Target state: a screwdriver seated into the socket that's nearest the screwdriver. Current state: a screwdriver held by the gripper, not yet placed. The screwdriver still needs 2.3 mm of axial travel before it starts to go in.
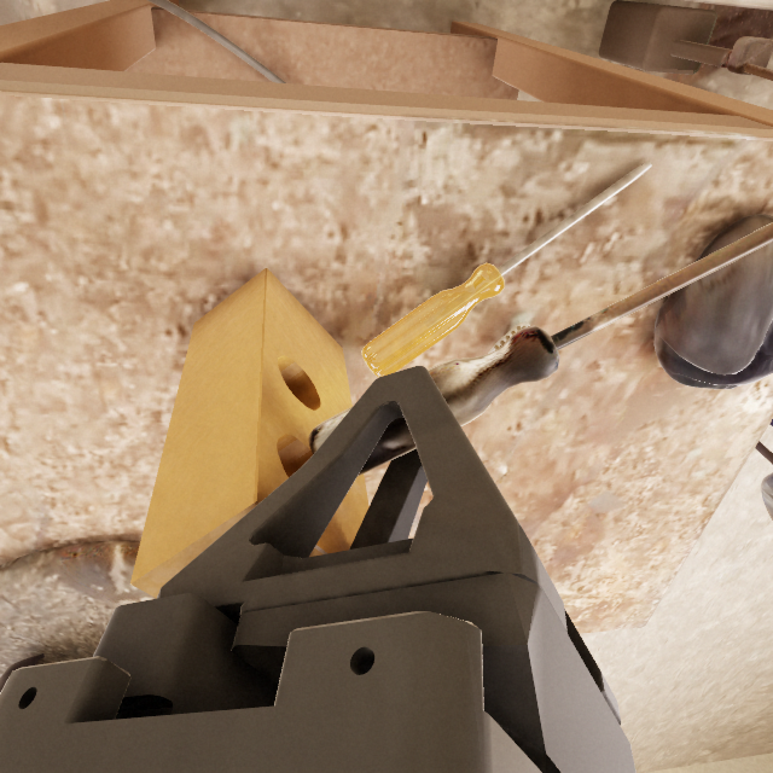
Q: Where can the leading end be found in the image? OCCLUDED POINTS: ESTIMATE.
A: (318, 459)

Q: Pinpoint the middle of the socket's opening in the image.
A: (303, 467)

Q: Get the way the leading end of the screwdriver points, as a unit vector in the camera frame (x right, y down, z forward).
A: [-0.88, 0.45, 0.16]

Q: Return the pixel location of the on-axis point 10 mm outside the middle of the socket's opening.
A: (333, 448)

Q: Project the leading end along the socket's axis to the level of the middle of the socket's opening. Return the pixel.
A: (312, 463)

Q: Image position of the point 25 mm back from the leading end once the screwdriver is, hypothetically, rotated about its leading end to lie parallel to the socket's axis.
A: (392, 411)

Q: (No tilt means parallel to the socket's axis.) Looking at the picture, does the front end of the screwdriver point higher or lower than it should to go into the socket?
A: higher

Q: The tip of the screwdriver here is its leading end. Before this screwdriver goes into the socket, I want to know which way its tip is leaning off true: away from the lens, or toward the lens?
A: Toward the lens

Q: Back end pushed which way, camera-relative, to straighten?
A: Toward the camera.

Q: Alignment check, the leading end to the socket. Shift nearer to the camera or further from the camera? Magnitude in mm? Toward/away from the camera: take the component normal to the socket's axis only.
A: nearer, 6.0 mm

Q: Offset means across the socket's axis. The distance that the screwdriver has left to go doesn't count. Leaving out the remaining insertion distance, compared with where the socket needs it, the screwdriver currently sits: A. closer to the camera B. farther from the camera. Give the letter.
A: B
